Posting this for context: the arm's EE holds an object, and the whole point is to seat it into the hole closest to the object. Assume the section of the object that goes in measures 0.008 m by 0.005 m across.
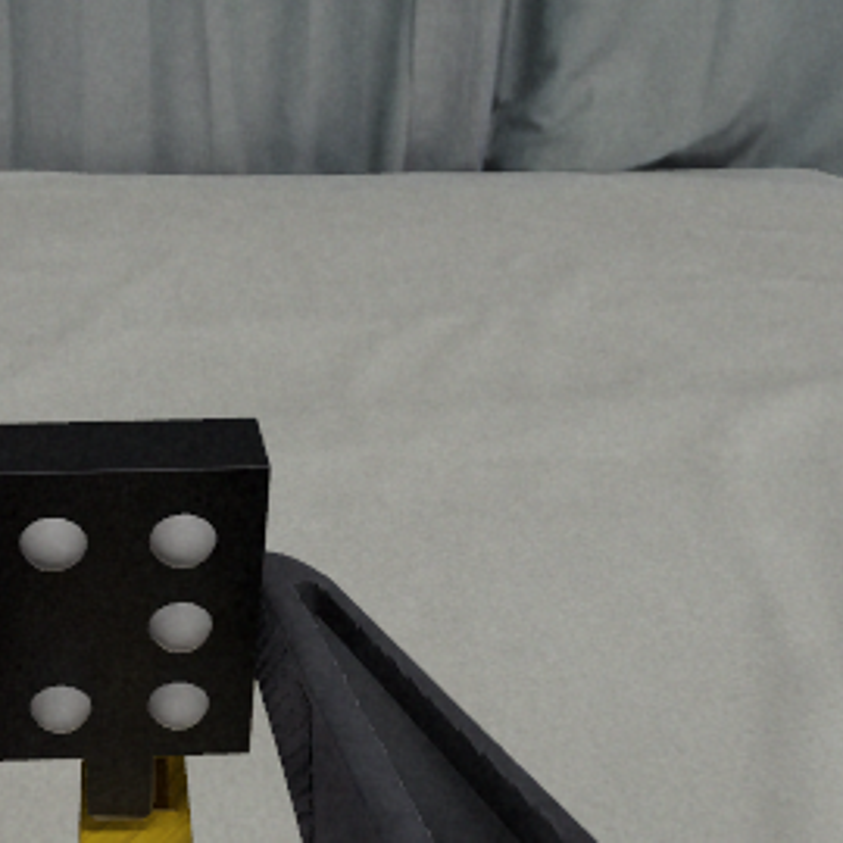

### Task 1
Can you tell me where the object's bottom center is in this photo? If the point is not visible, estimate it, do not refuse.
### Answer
(119, 806)
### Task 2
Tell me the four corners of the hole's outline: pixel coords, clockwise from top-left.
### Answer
(96, 750), (170, 748), (174, 806), (95, 808)
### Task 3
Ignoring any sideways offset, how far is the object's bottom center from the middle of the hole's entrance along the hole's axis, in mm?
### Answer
1.2 mm
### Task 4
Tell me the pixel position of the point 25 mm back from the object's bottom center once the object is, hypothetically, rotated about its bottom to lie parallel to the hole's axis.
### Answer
(115, 634)
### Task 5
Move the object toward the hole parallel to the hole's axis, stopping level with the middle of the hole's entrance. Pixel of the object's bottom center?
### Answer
(120, 814)
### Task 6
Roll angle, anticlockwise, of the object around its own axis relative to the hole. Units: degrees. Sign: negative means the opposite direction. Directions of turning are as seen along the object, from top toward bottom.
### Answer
1
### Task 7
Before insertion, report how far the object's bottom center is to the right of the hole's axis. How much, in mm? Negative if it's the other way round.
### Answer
-1.9
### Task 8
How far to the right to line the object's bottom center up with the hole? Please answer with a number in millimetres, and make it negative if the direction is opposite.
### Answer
1.9
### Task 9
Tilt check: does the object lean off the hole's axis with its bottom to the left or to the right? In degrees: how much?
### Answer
1° left
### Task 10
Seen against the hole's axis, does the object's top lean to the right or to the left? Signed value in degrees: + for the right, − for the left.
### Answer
1
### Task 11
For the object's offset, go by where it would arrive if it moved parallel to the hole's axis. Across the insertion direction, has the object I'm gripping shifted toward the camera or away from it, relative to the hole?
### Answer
It has shifted toward the camera.
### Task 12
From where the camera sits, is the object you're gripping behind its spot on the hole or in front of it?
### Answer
In front
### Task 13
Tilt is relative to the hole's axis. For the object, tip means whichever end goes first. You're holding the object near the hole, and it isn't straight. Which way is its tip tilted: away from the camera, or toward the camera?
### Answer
away
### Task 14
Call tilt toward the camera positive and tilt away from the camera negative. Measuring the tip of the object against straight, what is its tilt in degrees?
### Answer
-9°
